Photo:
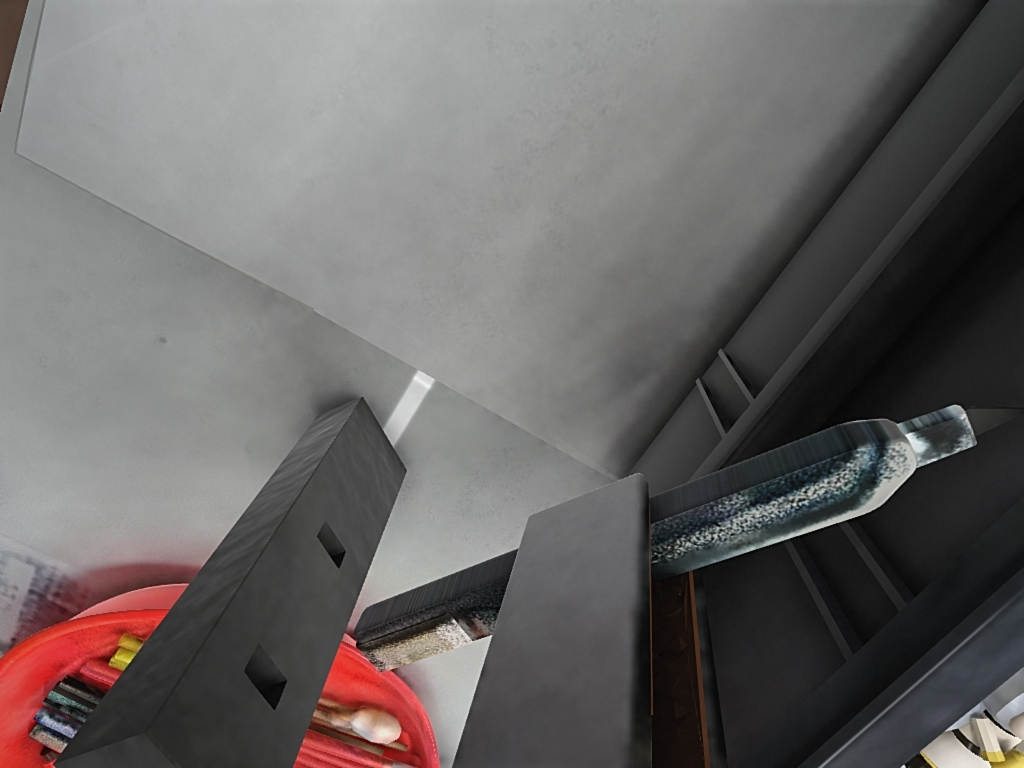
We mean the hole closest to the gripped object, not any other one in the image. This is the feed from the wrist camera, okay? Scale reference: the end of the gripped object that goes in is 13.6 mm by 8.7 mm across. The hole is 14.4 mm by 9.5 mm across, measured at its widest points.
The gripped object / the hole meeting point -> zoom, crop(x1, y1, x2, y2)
crop(150, 288, 630, 768)
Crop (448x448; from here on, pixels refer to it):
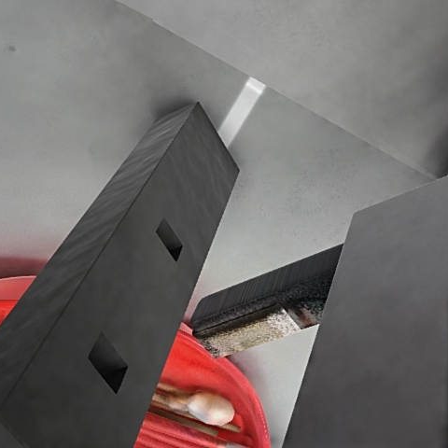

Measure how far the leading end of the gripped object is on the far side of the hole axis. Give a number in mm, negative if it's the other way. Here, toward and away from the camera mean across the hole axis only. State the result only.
-2.1
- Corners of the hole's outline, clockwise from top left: (101, 331), (129, 367), (116, 394), (86, 358)

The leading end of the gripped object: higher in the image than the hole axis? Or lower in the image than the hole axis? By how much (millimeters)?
Lower, 0.5 mm

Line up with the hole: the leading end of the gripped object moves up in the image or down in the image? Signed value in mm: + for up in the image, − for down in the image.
0.5
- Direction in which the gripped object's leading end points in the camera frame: [-0.83, 0.42, 0.37]
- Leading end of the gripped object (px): (204, 331)

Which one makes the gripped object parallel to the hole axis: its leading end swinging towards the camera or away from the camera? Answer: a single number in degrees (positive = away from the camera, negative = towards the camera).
-11.1
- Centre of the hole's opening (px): (108, 362)
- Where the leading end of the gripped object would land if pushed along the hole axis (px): (104, 366)
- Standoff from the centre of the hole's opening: 31.8 mm
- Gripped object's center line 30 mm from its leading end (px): (295, 298)
